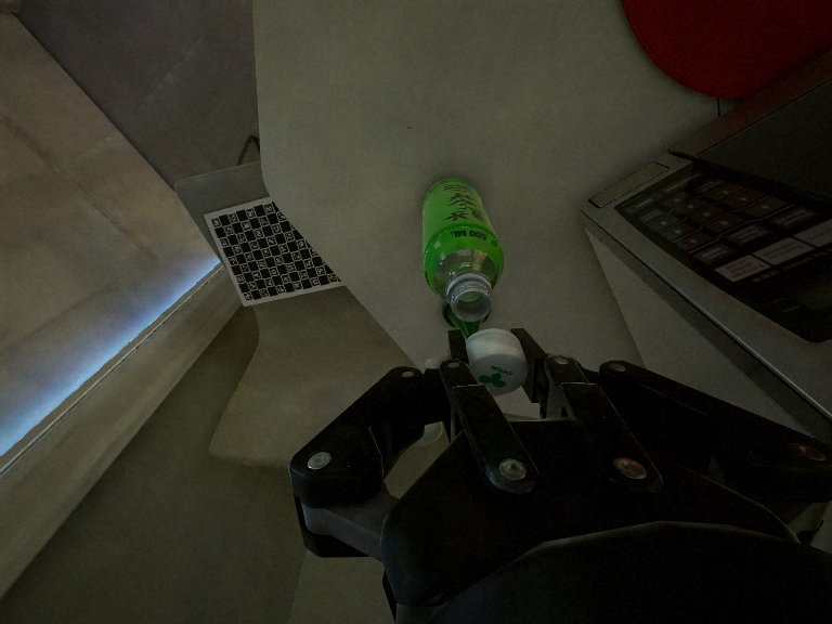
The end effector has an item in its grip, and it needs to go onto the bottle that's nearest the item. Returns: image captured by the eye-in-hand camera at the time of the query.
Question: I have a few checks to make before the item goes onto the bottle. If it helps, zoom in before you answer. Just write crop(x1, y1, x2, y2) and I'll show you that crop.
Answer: crop(400, 210, 590, 400)
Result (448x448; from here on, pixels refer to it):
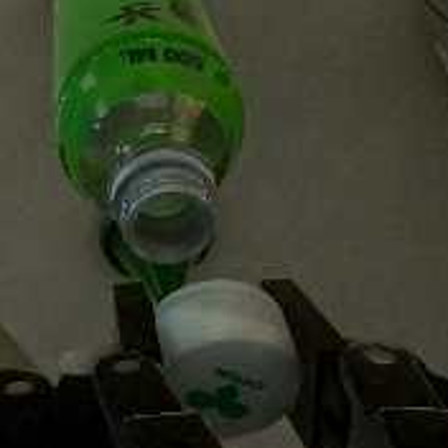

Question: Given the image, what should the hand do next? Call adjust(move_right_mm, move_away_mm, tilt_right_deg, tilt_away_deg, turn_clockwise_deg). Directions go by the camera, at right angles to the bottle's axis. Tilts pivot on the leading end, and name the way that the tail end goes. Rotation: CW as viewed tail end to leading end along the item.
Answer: adjust(-4.5, 11.2, 0, 0, 0)
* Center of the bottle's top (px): (169, 229)
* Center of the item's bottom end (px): (211, 331)
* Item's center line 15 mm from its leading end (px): (225, 384)
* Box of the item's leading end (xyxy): [141, 276, 283, 380]
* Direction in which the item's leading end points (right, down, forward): [0.02, -0.59, 0.81]
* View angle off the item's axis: 44 degrees
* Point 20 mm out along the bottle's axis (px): (179, 274)
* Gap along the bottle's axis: 0.054 m
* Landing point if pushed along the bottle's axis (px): (178, 193)
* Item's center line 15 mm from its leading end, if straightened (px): (224, 384)
